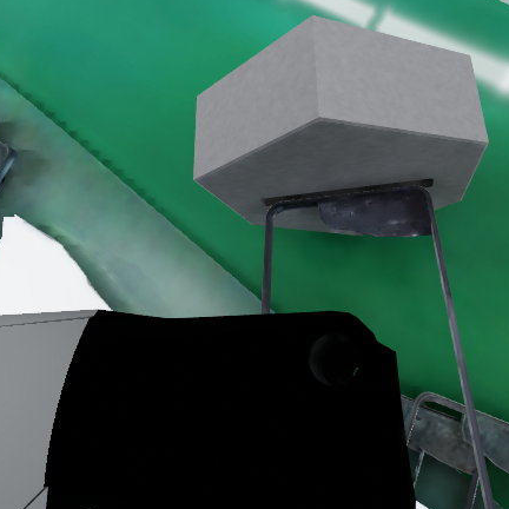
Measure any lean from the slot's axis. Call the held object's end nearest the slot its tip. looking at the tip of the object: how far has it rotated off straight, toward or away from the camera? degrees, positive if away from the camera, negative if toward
+13°

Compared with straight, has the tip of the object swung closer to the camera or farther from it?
farther
